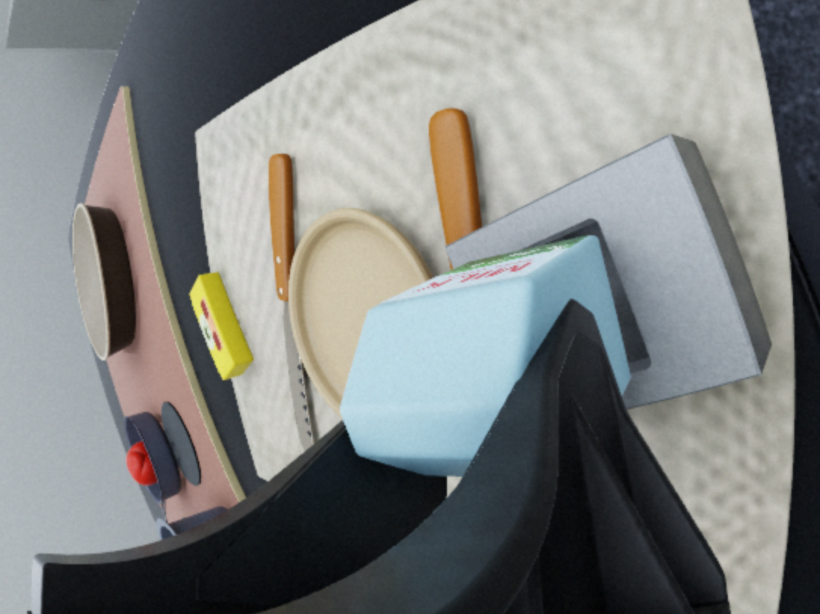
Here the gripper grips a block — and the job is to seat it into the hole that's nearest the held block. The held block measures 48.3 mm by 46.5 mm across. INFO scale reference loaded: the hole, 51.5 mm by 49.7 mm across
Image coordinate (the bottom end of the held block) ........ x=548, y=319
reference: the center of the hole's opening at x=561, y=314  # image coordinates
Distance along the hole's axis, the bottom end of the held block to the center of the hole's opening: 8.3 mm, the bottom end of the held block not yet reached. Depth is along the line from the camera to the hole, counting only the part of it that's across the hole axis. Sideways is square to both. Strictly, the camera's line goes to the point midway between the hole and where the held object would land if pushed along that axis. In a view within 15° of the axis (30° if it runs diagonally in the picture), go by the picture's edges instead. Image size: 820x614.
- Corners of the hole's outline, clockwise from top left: x=480, y=267, x=595, y=215, x=653, y=367, x=531, y=398
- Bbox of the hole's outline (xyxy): [480, 215, 653, 398]
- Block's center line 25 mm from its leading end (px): x=518, y=347
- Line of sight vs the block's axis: 27 degrees
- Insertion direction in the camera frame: [0.53, -0.15, 0.84]
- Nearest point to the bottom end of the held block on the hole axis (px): x=549, y=320
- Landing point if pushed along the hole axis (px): x=560, y=314
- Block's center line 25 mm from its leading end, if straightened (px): x=505, y=339
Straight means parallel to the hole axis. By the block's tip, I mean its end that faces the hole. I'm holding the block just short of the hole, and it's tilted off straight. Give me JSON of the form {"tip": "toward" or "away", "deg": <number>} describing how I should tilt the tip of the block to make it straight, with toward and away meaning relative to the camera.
{"tip": "toward", "deg": 6}
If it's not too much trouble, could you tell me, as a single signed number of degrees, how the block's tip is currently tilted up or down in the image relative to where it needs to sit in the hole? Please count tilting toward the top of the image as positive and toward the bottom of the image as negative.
+8°
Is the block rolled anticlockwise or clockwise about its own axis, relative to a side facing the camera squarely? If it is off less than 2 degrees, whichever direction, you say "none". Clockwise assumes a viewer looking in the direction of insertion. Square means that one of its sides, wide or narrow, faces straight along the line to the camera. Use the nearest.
Clockwise
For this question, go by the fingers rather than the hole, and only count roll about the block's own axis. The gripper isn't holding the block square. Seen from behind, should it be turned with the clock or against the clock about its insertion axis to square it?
It should be turned against the clock.
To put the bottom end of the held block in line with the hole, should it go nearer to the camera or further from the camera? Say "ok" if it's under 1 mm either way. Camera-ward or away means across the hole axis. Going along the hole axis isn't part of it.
ok
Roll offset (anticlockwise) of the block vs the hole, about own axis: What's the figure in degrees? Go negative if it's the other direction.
-10
